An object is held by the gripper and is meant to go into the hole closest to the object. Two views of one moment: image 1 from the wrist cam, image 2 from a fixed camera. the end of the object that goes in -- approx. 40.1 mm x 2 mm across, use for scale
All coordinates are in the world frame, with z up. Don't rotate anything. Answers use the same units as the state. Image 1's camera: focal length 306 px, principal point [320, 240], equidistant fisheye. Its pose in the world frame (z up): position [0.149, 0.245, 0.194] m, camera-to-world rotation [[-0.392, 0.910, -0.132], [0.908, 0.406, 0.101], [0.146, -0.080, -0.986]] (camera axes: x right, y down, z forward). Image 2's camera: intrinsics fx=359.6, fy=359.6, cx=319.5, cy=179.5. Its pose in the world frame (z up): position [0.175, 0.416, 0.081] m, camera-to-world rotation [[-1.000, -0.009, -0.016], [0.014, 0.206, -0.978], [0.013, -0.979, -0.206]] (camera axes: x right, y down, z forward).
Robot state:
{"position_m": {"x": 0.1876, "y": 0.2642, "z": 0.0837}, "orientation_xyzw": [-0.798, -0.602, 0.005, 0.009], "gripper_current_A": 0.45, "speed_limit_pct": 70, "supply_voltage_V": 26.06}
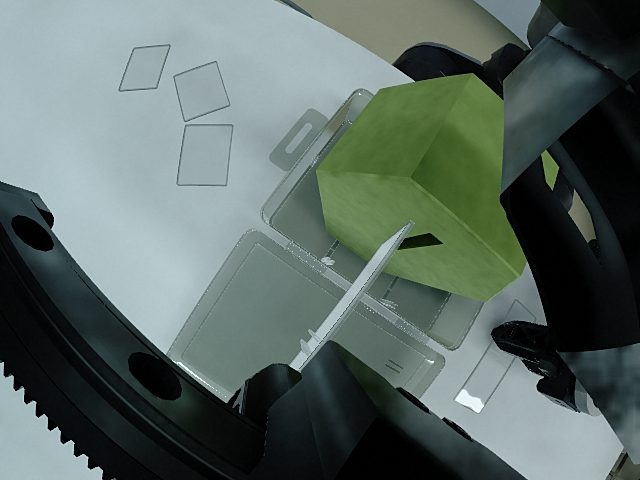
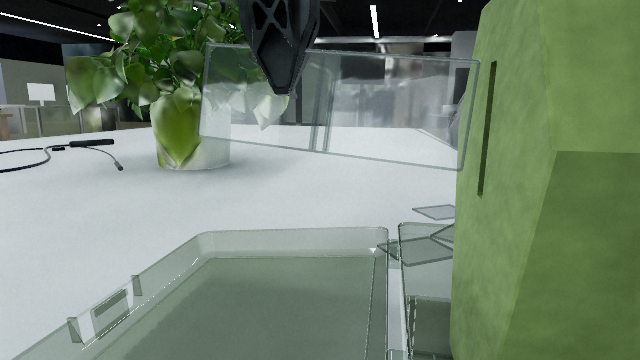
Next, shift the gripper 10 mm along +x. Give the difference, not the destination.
{"x": 0.0100, "y": 0.0000, "z": 0.0000}
